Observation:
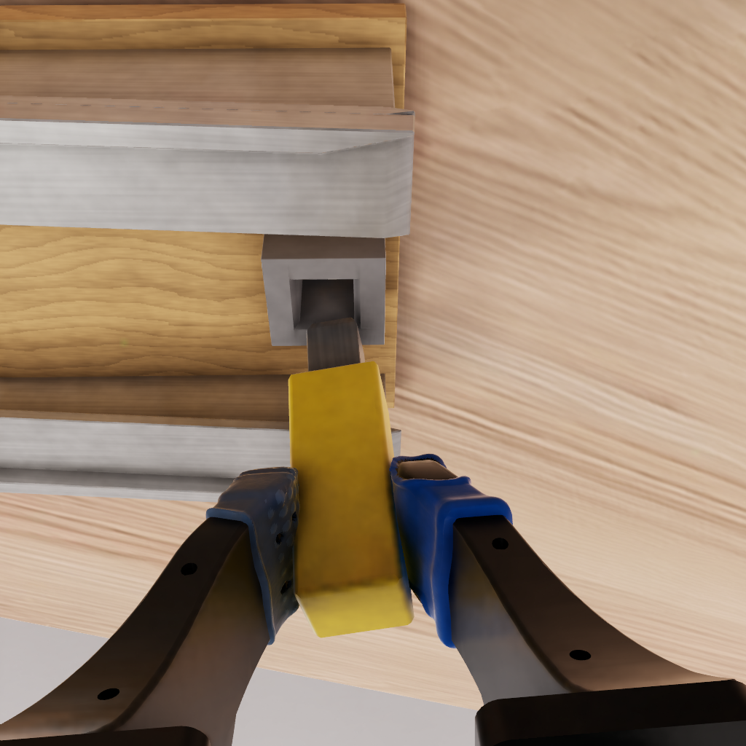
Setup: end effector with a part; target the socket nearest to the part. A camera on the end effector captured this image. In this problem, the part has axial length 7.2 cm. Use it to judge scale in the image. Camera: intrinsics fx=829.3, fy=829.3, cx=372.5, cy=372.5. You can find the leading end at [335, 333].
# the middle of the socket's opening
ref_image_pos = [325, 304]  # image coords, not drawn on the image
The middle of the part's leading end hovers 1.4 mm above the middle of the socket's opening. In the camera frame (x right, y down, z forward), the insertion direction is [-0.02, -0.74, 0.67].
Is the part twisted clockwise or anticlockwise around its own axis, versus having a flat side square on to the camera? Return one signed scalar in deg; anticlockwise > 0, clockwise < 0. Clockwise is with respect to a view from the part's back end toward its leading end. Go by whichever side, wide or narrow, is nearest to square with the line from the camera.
7.6
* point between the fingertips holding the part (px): [347, 484]
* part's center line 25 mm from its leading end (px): [341, 414]
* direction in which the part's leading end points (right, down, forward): [-0.09, -0.75, 0.66]

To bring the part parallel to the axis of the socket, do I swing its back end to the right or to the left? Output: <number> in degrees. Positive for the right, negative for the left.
-4.0

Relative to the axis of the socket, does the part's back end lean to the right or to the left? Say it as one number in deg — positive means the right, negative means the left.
4.0
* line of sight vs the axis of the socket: 42.9°
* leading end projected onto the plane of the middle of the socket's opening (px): [335, 329]
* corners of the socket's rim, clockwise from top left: [291, 280], [357, 280], [358, 327], [296, 327]

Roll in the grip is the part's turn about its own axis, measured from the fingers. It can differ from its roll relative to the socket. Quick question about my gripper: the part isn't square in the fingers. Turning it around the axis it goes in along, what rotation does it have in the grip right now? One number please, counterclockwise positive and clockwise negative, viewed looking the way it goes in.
6.3°

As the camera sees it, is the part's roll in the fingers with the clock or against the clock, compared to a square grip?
against the clock

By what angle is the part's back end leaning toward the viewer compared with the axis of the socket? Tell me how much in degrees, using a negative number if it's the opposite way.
-0.9

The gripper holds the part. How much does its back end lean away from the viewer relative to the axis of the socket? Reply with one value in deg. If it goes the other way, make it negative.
0.9

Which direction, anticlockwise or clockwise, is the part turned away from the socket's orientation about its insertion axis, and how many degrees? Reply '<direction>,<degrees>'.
anticlockwise,8.8

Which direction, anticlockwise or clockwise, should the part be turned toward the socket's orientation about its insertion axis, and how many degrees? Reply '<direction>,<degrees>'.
clockwise,8.8

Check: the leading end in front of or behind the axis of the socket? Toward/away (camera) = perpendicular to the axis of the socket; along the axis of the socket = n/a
behind
